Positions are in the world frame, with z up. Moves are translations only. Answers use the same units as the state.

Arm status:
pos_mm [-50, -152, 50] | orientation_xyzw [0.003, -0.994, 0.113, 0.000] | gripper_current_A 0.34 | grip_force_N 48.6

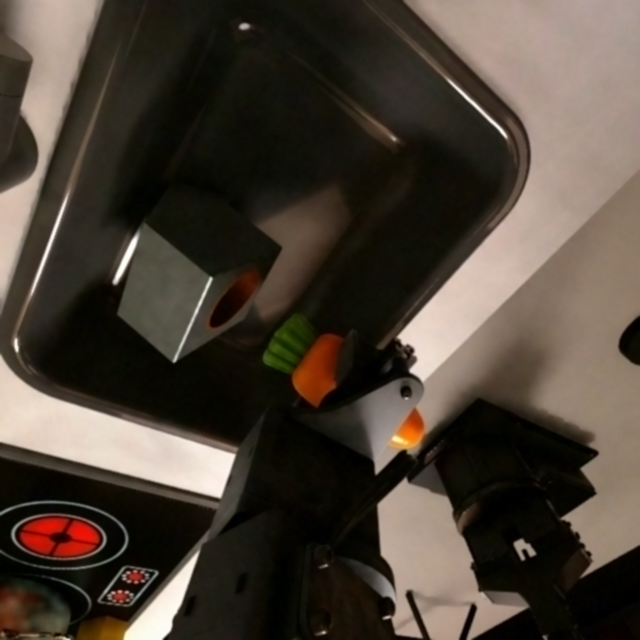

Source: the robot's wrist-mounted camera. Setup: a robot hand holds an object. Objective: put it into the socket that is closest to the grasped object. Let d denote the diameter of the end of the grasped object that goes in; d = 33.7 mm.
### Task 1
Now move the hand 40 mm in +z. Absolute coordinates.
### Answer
[-50, -152, 90]
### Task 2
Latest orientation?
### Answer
[0.003, -0.994, 0.113, 0.000]
